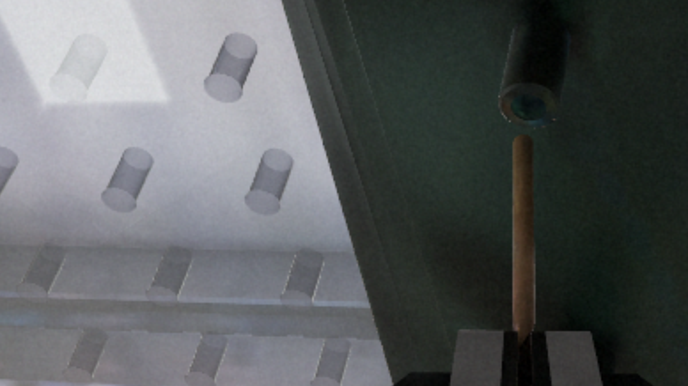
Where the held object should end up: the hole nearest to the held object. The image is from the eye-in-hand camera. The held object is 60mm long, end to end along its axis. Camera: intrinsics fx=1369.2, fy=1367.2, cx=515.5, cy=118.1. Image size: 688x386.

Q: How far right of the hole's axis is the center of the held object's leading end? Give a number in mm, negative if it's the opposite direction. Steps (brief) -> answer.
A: Leading end at (523, 140), hole at (528, 107)
Gap along the axis ≈ 6.1 mm
Pushed straight in, it lands at (529, 107)
Its miss has a component of 0.5 px right
Scale that way ≈ 7.83 px/mm
Offset = 0.5 / 7.83 = 0.1 mm
So: 0.1
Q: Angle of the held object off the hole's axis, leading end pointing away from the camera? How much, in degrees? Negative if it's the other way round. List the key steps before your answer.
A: If it were straight, the held object would be seen about 45° from end-on
It's seen about 47° from end-on
Its tail end leans 47 - 45 = 2° farther from the camera, so its leading end points closer to the camera
So: -2
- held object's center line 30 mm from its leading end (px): (523, 341)
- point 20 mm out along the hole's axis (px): (507, 223)
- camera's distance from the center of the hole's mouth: 17.5 cm
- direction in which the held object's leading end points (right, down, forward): [0.00, -0.73, 0.69]
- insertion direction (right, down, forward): [0.13, -0.68, 0.72]
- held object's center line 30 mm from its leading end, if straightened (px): (488, 331)
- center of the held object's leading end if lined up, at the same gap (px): (522, 140)
